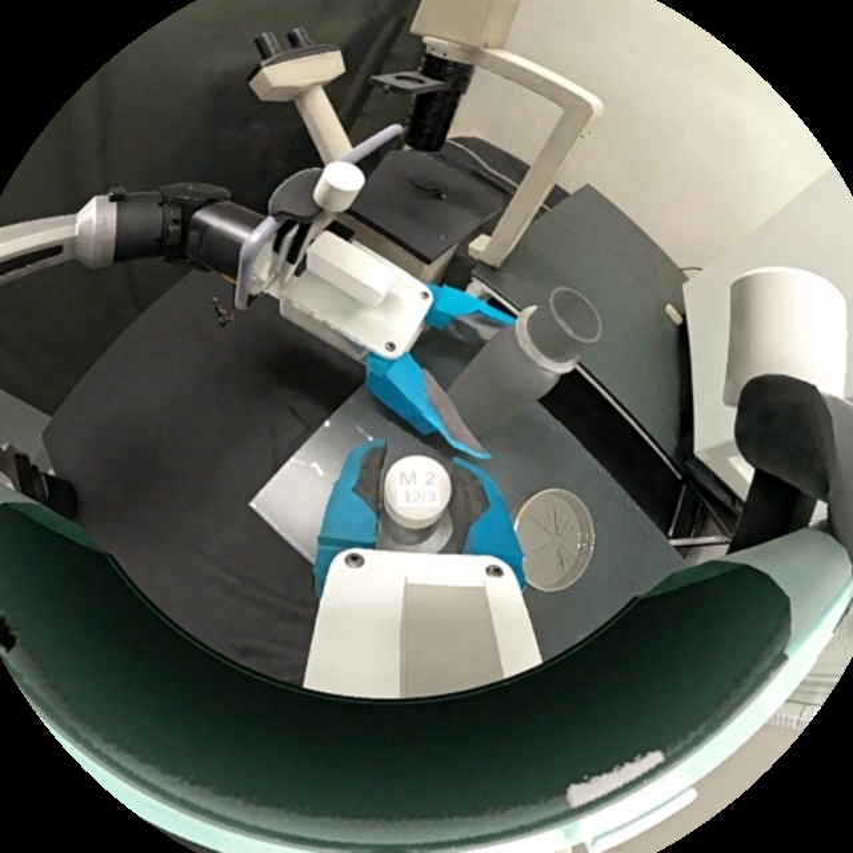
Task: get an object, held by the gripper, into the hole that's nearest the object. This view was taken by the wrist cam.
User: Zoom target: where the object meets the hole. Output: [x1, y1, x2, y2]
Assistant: [350, 450, 500, 600]
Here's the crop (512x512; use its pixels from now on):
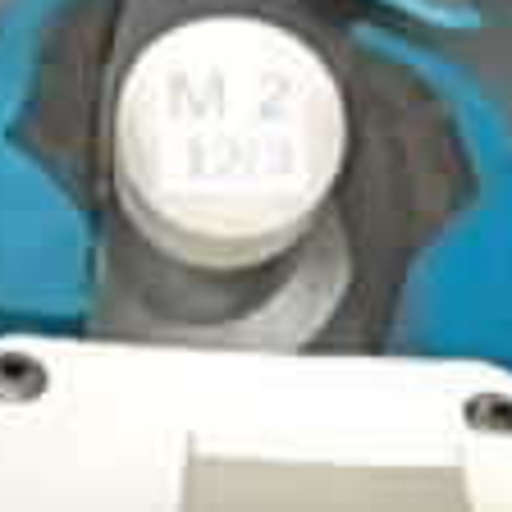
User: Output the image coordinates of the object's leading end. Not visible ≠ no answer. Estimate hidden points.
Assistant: (221, 162)
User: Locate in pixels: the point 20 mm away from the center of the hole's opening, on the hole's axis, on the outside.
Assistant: (226, 220)
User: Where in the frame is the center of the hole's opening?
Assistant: (204, 222)
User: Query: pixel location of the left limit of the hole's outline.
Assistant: (99, 219)
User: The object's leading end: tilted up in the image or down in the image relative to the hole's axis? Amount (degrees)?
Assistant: 10 deg down
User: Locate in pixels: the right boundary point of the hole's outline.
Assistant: (305, 222)
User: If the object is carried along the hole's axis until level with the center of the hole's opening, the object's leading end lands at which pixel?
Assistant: (200, 168)
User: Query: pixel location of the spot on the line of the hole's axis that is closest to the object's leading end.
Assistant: (225, 220)
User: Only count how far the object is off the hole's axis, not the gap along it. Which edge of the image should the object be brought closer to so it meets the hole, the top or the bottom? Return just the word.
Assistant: bottom
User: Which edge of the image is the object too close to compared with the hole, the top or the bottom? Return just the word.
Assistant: top
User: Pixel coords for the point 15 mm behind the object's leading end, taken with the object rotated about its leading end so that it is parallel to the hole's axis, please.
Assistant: (240, 156)
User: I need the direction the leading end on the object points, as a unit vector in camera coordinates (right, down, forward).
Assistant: [-0.09, 0.44, 0.89]
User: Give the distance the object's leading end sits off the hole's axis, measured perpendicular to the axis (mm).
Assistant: 11
